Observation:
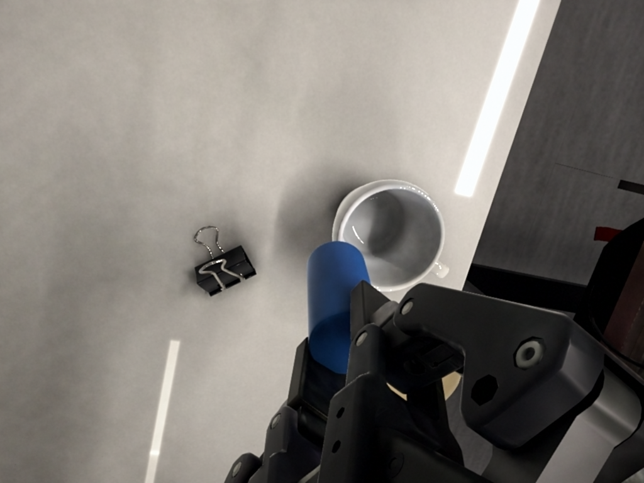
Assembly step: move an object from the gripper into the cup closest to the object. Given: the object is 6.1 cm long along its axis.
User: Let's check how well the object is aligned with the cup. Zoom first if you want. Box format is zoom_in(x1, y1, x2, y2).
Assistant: zoom_in(90, 100, 470, 480)
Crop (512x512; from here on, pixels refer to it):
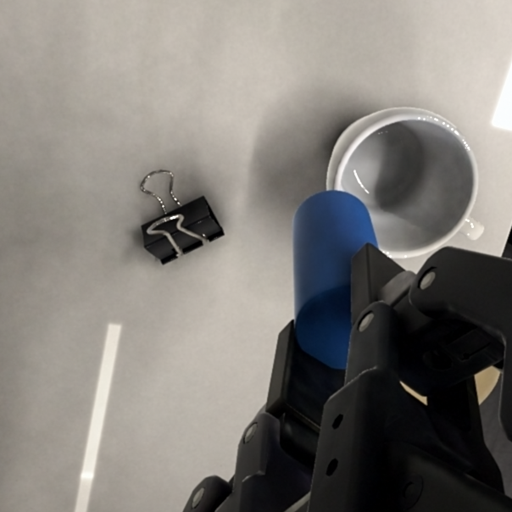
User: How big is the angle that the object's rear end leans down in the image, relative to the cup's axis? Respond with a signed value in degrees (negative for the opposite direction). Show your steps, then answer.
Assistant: Leading end at (331, 225)
50 mm back along its center line: (343, 306)
If it were straight, that would be at (365, 285)
The difference has a component of 20.8 px down in the image
At about 3.06 px/mm, that's 20.8 / 3.06 = 6.8 mm
Its rear end leans asin(6.8 / 50) = 8° that way, so its leading end points up in the image
Answer: 8
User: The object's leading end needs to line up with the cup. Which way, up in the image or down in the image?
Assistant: Up
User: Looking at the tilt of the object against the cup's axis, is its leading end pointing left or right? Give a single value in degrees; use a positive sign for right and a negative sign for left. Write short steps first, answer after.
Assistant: Leading end at (331, 225)
50 mm back along its center line: (343, 306)
If it were straight, that would be at (365, 285)
The difference has a component of 20.5 px left
At about 3.33 px/mm, that's 20.5 / 3.33 = 6.2 mm
Its rear end leans asin(6.2 / 50) = 7° that way, so its leading end points right
Answer: 7
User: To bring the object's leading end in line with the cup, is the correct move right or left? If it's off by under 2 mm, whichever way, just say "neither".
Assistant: Right
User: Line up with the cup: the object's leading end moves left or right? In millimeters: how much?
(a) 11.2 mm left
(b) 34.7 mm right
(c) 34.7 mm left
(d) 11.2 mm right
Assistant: b
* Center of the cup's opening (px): (406, 188)
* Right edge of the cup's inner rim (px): (472, 185)
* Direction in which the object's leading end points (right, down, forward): [-0.04, -0.43, 0.90]
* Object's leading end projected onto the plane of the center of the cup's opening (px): (322, 209)
